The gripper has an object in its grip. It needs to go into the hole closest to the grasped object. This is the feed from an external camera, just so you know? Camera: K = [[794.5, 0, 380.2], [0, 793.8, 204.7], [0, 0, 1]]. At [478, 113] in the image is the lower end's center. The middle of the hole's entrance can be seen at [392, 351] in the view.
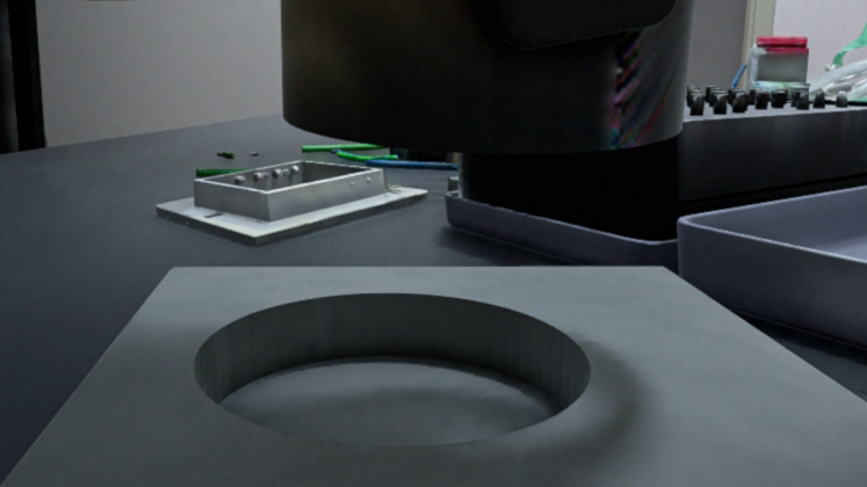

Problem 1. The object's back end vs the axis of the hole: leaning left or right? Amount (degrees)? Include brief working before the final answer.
Lower end at [478, 113]
10 mm back along its center line: [482, 25]
If it were straight, that would be at [481, 25]
The difference has a component of 0.5 px right
At about 8.91 px/mm, that's 0.5 / 8.91 = 0.1 mm
Its back end leans asin(0.1 / 10) = 1° that way, so its lower end points left
Final answer: Right, 1°
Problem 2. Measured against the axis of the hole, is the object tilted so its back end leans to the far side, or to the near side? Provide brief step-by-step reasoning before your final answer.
Lower end at [478, 113]
10 mm back along its center line: [482, 25]
If it were straight, that would be at [481, 25]
The difference has a component of 0.5 px to the near side
At about 0.55 px/mm, that's 0.5 / 0.55 = 0.9 mm
Its back end leans asin(0.9 / 10) = 5° that way, so its lower end points to the far side
Final answer: Near side
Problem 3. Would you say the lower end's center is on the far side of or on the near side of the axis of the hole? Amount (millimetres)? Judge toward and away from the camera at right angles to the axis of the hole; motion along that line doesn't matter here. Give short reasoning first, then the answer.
Lower end at [478, 113], hole at [392, 351]
Gap along the axis ≈ 28.7 mm
Pushed straight in, it lands at [470, 348]
Its miss has a component of 5.6 px to the far side
Scale that way ≈ 3.01 px/mm
Offset = 5.6 / 3.01 = 1.9 mm
Final answer: Far side, 1.9 mm
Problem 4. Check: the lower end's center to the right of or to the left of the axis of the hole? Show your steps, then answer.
Lower end at [478, 113], hole at [392, 351]
Gap along the axis ≈ 28.7 mm
Pushed straight in, it lands at [470, 348]
Its miss has a component of 77.7 px right
Scale that way ≈ 8.22 px/mm
Offset = 77.7 / 8.22 = 9.5 mm
Final answer: Right
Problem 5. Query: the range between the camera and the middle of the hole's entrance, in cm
9.8 cm
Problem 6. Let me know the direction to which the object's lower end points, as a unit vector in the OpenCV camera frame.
[-0.01, 0.96, 0.27]
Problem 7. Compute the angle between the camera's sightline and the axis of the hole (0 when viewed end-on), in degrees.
69°
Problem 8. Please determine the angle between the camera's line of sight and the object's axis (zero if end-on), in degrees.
81°
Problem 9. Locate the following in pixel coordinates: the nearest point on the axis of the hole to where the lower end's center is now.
[396, 113]
